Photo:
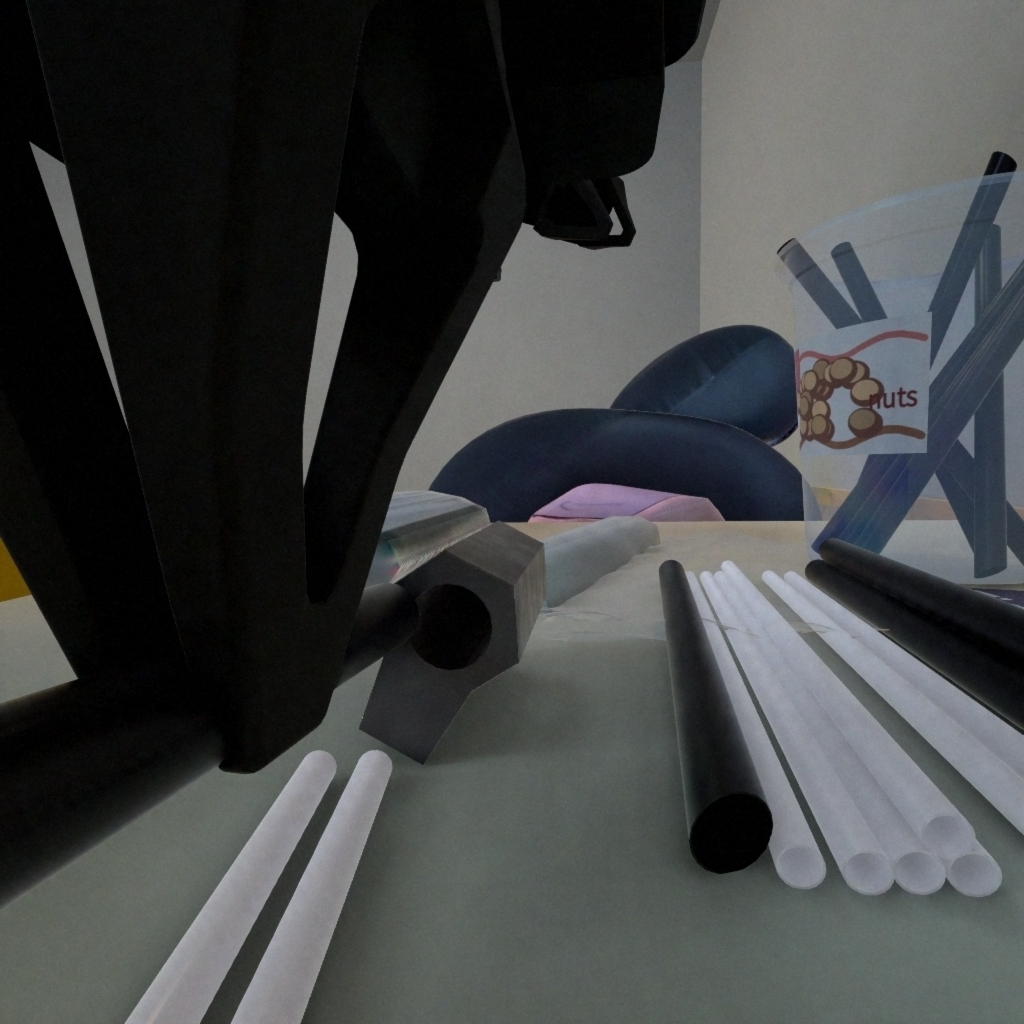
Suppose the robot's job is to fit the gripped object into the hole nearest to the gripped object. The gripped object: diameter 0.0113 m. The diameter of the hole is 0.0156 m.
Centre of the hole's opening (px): (449, 627)
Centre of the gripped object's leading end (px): (387, 614)
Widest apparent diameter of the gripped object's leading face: 65 px
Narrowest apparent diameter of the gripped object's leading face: 61 px
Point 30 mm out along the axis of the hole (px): (390, 689)
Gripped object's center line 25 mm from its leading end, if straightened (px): (321, 661)
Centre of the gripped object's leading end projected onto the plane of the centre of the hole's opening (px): (393, 610)
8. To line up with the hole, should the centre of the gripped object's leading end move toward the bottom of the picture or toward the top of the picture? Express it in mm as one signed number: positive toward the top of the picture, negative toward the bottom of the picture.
-2.6
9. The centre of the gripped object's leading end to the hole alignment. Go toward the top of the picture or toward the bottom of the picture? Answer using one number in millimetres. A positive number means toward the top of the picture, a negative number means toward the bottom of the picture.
-2.6
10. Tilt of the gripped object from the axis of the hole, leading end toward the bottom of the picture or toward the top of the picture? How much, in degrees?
5° down
